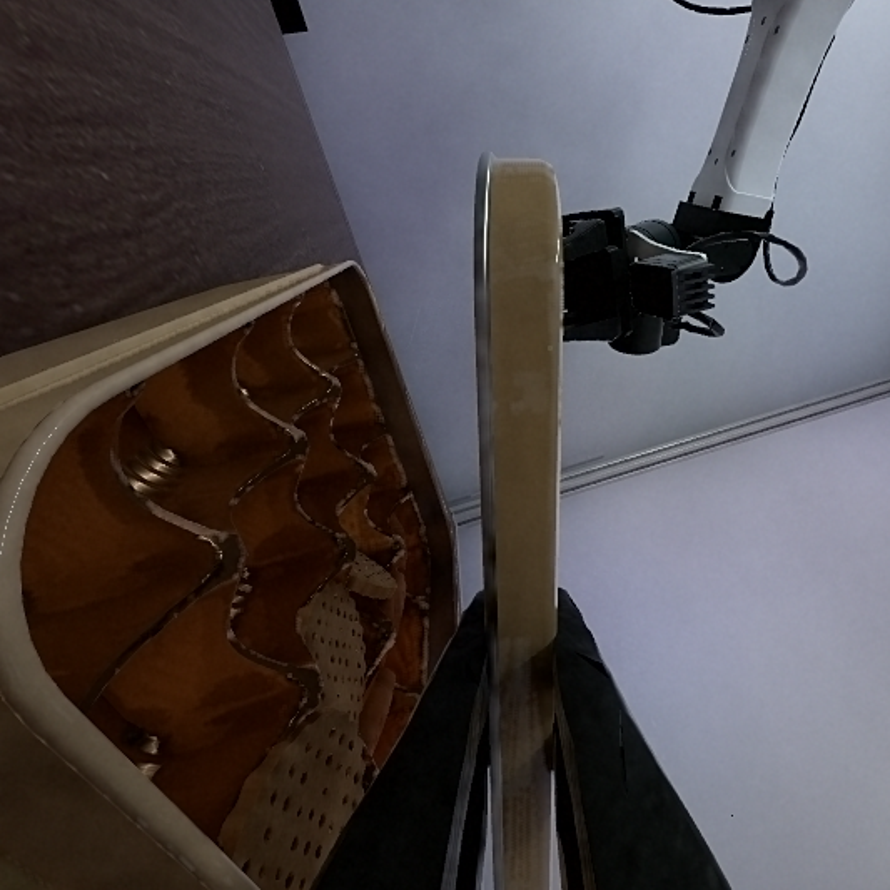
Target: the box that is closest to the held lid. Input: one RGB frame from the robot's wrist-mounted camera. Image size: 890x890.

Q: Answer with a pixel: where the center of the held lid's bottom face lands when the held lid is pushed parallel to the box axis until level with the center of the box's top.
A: (395, 486)

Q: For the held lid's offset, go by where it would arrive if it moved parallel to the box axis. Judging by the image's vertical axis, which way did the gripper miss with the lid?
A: Up

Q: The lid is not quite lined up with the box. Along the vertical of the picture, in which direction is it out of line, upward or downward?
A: Upward

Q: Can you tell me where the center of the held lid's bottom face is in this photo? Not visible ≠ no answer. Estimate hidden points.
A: (503, 454)

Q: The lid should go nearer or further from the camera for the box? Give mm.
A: Nearer, 6 mm.

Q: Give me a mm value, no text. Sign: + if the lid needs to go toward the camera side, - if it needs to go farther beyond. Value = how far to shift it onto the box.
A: 6

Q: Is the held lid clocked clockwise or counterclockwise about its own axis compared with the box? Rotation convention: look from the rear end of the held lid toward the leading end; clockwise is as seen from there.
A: clockwise

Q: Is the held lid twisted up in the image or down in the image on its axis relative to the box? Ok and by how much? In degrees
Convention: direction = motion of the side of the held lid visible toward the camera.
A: 7° up

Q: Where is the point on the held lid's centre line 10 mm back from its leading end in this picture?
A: (528, 454)

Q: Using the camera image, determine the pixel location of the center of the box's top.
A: (399, 534)

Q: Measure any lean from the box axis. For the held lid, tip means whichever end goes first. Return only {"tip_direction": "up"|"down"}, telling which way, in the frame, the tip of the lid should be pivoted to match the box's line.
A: {"tip_direction": "down"}

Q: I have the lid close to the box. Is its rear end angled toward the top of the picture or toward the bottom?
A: Bottom

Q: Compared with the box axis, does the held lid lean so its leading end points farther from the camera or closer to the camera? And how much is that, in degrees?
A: 1° farther

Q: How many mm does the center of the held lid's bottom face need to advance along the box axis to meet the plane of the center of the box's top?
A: 43 mm

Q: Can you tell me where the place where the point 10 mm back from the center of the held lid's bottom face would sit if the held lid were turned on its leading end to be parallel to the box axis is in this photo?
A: (527, 447)

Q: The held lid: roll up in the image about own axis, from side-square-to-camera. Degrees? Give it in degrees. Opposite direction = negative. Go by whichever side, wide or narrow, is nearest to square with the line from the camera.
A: -28

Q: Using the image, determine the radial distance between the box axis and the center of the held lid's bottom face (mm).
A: 18
